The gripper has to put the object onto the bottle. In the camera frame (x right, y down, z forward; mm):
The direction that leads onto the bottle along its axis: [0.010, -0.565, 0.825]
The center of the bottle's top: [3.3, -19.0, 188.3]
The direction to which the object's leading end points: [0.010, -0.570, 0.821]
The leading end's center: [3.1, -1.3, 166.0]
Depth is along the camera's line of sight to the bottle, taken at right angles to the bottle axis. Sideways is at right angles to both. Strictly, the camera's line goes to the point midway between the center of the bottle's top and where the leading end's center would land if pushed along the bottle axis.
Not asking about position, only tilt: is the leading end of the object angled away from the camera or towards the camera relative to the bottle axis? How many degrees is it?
0°

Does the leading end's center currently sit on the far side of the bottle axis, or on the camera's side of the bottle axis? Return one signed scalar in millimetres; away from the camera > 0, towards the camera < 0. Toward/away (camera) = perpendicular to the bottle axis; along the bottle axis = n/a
2

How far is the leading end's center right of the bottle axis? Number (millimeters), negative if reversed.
0
